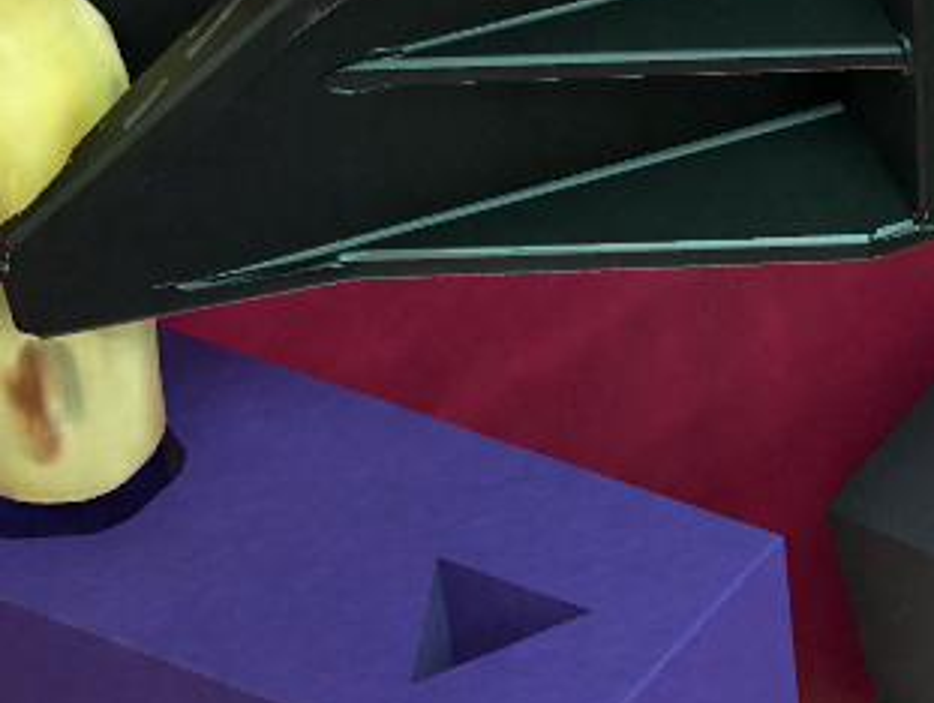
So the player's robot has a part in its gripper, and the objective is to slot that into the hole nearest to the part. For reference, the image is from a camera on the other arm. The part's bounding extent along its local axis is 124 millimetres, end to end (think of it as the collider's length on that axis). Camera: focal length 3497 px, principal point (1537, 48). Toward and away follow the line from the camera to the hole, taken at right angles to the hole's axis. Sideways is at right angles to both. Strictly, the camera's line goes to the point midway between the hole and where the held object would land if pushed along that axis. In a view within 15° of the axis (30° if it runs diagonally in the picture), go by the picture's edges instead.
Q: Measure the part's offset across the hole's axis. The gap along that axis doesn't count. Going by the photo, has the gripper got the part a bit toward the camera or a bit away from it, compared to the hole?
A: A bit toward the camera, 4.7 mm.
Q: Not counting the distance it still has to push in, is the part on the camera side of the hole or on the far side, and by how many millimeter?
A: On the camera side, 4.7 mm.
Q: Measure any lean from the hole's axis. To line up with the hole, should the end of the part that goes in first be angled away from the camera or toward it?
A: toward
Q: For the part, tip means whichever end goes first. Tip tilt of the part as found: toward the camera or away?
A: As found, the tip is tilted 8° away from the camera.
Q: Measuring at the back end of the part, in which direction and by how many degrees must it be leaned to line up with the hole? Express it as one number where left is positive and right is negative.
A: +2°
